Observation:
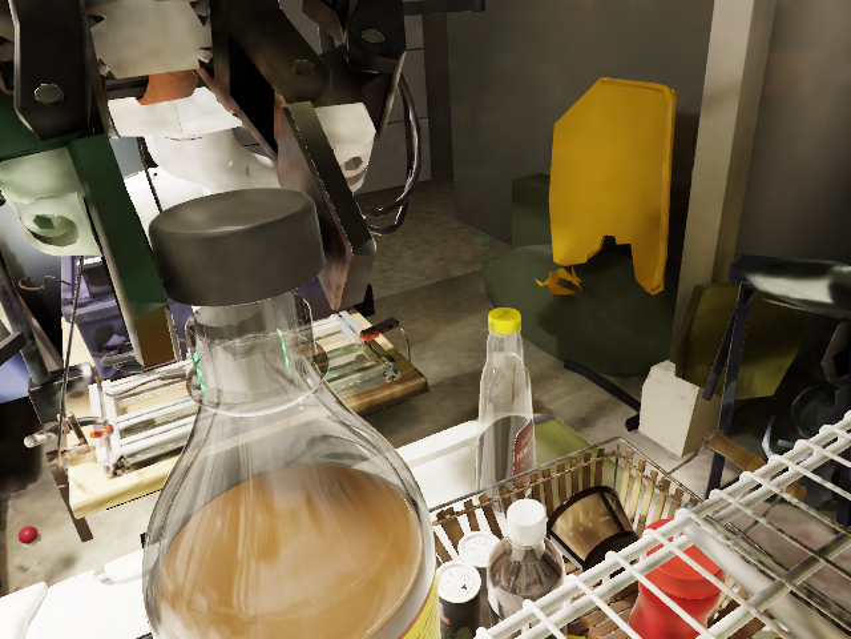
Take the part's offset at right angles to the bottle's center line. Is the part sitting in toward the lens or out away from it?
in
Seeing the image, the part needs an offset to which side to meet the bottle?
The left
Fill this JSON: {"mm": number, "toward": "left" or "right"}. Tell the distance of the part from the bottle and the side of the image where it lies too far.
{"mm": 1.5, "toward": "right"}
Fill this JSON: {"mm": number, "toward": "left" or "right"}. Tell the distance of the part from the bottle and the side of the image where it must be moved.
{"mm": 1.5, "toward": "left"}
